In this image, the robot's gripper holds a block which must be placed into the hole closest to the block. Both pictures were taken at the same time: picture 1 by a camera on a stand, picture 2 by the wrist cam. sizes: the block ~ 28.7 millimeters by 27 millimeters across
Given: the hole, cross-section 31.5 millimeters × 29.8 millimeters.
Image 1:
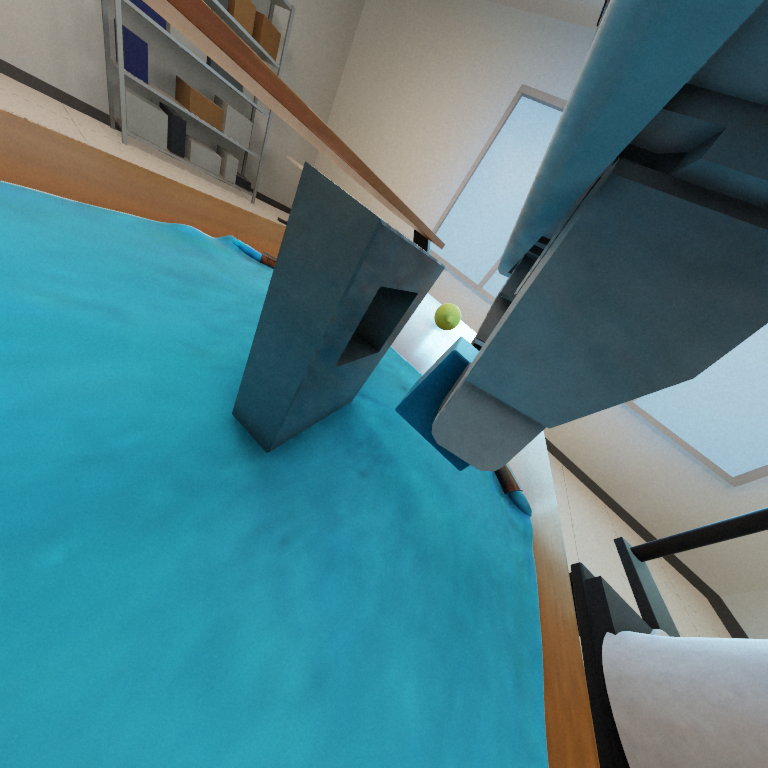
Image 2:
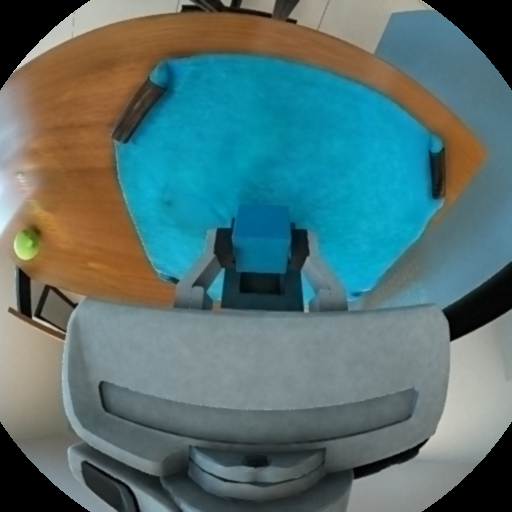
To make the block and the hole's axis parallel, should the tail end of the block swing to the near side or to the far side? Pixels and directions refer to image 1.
near side
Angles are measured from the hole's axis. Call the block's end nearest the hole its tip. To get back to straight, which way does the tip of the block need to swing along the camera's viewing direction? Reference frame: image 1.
Away from the camera
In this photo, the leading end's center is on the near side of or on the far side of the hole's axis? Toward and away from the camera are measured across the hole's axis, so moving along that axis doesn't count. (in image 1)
far side
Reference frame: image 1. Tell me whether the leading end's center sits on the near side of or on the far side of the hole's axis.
far side
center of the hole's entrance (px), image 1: (379, 327)
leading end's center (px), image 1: (430, 369)
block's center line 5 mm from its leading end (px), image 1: (440, 379)
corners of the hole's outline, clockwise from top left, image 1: (380, 286), (418, 293), (378, 352), (333, 367)
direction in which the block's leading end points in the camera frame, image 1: [-0.73, -0.68, 0.06]
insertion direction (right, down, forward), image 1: [-0.72, -0.67, 0.16]
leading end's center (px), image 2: (261, 255)
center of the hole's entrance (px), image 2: (262, 274)
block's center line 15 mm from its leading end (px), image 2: (262, 238)
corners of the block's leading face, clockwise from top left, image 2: (241, 238), (284, 240), (285, 274), (236, 272)
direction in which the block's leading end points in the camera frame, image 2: [0.01, 0.63, 0.78]
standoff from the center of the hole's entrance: 23 mm
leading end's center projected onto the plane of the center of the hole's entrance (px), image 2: (258, 274)
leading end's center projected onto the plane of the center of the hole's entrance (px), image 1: (381, 327)
